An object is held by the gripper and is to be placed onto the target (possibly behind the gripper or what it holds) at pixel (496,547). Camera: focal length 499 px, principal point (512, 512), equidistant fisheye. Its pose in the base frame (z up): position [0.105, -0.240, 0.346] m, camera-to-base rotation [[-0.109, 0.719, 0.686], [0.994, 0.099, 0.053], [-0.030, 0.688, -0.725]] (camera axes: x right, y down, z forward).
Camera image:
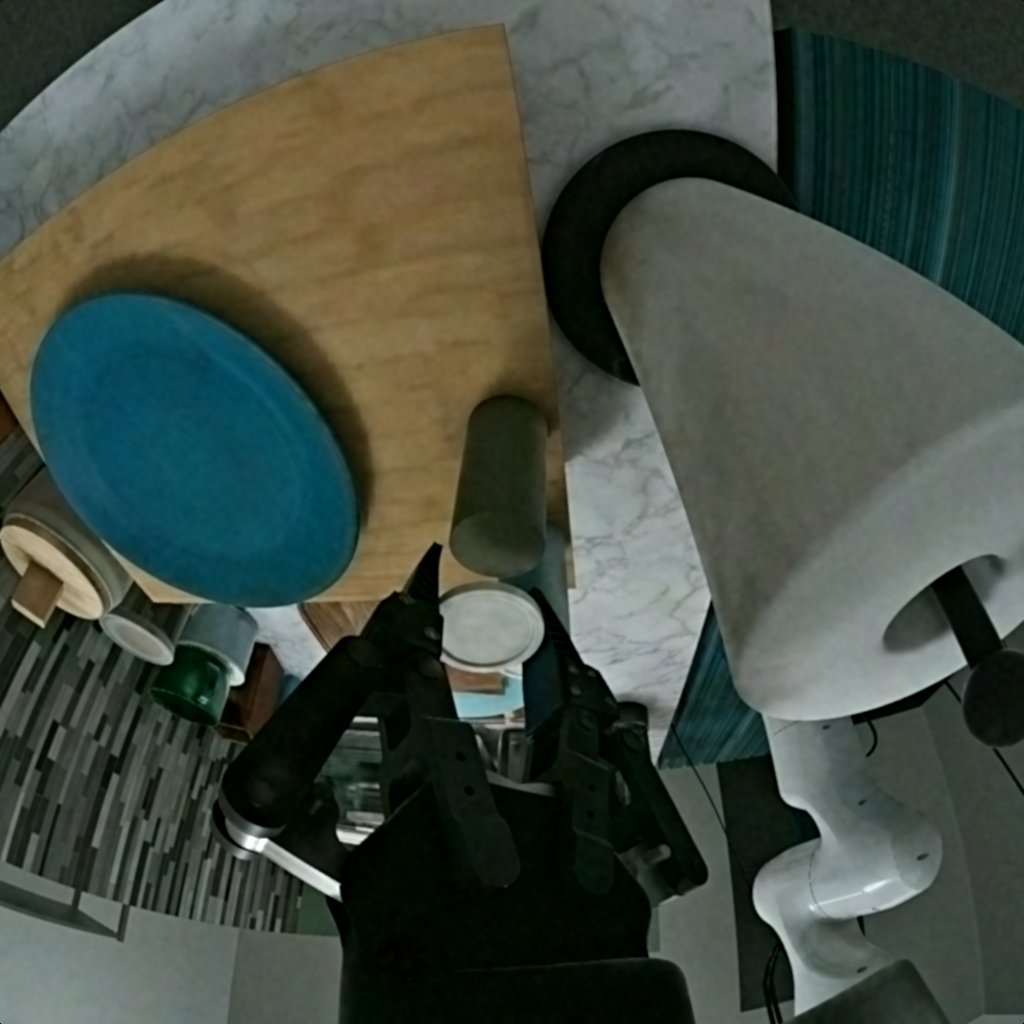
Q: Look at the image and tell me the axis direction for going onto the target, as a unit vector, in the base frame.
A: [0.00, 0.00, -1.00]
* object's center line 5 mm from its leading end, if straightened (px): (483, 636)

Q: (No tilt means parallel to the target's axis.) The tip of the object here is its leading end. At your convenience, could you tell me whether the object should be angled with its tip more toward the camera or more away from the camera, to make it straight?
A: Toward

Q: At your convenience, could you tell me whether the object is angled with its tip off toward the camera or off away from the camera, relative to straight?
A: Away
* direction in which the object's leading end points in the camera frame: [-0.06, -0.51, 0.86]

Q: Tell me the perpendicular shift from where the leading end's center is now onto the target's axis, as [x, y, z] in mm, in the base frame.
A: [-6.6, 2.3, 0.0]
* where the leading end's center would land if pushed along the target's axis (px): (489, 557)
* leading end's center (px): (484, 624)

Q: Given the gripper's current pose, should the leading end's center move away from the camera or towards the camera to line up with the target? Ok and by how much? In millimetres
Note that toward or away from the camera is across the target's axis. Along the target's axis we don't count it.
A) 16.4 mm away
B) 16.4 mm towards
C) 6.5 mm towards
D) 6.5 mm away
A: C

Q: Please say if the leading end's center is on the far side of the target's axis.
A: yes
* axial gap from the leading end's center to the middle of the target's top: 32.5 mm

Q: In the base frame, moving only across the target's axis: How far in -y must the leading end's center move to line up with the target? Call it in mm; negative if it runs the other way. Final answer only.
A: -2.3
